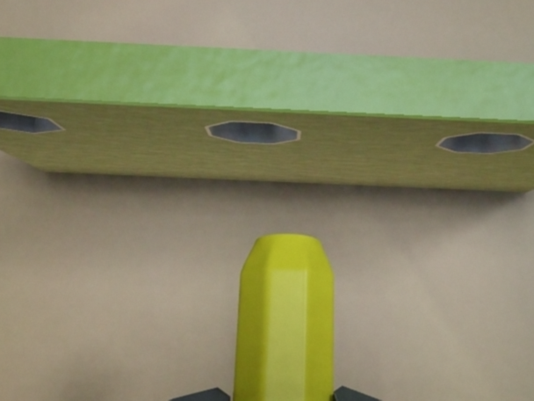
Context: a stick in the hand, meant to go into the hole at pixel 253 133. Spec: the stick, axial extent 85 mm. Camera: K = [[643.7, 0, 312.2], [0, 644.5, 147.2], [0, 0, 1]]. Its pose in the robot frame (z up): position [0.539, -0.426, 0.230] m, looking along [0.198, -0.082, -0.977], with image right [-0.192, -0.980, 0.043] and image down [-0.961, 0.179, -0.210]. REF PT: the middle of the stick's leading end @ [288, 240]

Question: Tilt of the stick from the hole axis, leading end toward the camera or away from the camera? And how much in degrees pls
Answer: 10 degrees away
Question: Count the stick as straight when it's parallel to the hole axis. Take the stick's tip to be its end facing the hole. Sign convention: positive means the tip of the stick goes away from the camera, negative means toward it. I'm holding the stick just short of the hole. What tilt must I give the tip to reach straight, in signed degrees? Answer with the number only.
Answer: -10
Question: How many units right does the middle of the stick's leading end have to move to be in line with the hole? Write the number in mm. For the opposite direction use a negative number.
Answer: -8.6
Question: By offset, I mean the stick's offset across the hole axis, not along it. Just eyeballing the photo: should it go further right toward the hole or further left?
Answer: It should go further left.
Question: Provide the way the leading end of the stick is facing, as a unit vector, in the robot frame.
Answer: [0.96, -0.21, -0.17]
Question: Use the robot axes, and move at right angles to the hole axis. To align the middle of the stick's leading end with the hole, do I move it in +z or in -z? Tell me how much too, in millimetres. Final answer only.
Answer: 30.8 mm -z
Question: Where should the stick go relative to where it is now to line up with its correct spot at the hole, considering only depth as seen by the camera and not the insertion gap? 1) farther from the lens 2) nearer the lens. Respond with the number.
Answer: 1
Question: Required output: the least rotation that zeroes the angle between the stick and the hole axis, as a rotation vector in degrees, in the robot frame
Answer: [-2, -9, -1]
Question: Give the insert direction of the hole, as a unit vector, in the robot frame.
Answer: [0.97, -0.23, 0.00]
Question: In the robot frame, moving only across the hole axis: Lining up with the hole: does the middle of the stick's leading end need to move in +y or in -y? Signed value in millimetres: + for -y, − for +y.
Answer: -9.4
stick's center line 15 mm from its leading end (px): [285, 320]
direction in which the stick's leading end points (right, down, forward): [0.02, -0.93, 0.37]
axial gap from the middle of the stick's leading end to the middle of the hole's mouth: 28.1 mm
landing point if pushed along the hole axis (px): [294, 100]
